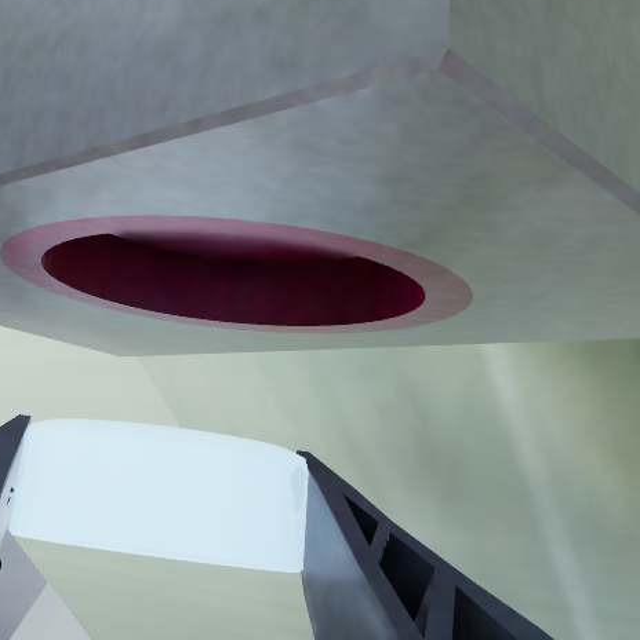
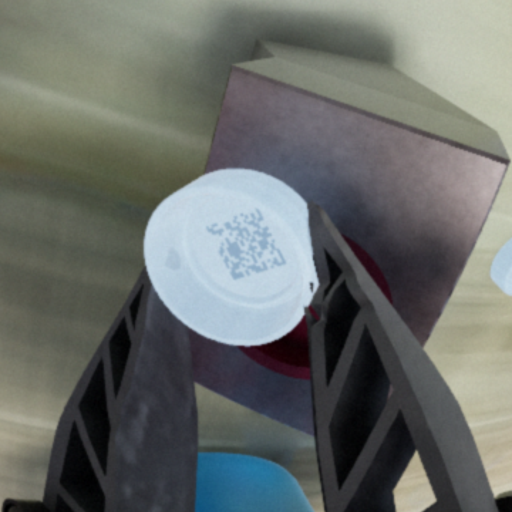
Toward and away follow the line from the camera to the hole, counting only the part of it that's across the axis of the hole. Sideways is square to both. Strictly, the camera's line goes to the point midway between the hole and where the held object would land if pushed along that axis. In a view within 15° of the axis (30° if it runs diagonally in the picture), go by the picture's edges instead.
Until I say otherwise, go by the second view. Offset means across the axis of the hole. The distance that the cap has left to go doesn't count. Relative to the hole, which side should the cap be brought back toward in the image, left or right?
Right
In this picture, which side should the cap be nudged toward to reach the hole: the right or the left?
It should be nudged toward the right.
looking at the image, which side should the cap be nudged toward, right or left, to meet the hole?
right
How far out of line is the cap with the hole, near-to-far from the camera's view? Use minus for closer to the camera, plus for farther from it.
-14.7 mm
